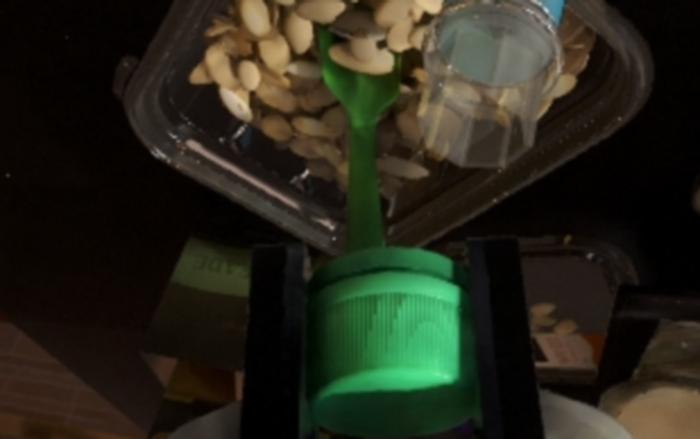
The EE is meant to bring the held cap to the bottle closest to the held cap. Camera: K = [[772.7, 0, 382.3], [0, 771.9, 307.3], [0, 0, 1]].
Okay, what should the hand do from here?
Swing the held cap's back end 14.7° to the left and 2.6° away from the viewer, pivoting on its leading end. Move the held cap 0.0070 m to the right and 0.0029 m away from the viewer. Then slide it straight on.
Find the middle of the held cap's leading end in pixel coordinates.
x=388, y=292
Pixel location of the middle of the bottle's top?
x=474, y=131
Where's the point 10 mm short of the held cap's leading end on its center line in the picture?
x=390, y=352
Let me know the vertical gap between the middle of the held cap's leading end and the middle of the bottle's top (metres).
0.0365
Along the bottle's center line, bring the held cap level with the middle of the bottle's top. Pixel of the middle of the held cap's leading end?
x=437, y=110
